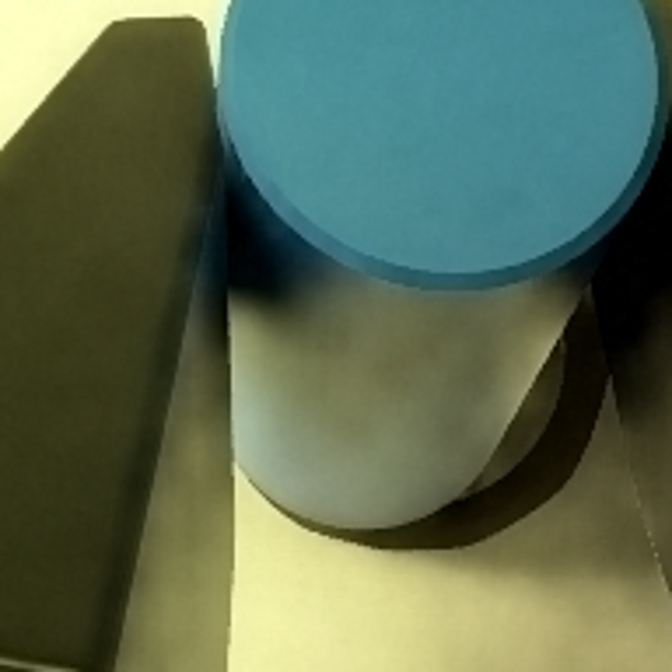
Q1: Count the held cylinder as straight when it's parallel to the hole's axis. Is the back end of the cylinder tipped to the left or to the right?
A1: right
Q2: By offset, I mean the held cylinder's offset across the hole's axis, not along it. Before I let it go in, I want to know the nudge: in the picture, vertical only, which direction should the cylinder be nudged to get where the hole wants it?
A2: Up
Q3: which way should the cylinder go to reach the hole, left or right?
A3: right
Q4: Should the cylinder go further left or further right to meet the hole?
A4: right
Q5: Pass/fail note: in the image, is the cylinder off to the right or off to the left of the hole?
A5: Off to the left
